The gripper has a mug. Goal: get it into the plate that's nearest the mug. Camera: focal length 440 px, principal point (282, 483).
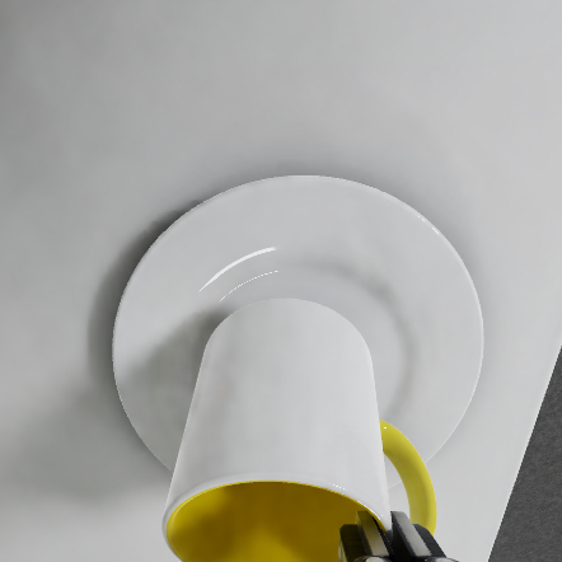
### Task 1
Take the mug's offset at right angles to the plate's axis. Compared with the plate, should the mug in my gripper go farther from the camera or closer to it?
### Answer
It should go farther from the camera.
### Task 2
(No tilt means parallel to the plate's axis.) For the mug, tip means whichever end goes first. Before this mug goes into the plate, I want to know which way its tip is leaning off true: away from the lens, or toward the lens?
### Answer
Toward the lens
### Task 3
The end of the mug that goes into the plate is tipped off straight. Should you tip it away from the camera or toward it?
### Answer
away
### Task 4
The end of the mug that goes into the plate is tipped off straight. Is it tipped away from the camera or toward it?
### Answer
toward
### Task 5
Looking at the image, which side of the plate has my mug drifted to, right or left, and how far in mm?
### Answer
Left, 4.9 mm
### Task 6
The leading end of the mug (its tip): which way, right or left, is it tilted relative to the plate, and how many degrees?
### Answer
Right, 4°
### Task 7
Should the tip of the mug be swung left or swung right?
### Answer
It should be swung left.
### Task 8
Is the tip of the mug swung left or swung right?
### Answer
It's swung right.
